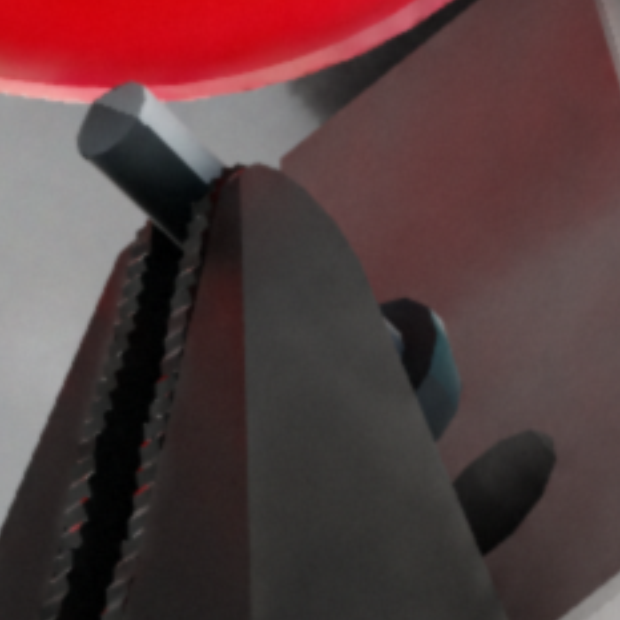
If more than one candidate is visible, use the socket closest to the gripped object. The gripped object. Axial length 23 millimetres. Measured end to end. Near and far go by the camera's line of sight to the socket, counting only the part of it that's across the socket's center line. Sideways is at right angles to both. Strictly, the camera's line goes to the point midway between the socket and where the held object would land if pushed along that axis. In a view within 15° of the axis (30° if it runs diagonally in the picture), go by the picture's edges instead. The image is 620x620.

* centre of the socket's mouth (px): [488, 499]
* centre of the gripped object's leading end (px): [423, 415]
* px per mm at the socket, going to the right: 22.6
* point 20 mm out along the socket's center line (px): [201, 192]
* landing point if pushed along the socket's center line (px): [496, 494]
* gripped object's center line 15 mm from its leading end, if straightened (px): [205, 182]

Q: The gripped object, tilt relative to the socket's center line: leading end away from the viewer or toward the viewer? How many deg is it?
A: 11° away

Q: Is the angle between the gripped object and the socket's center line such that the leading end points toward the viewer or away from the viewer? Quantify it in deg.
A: 11° away
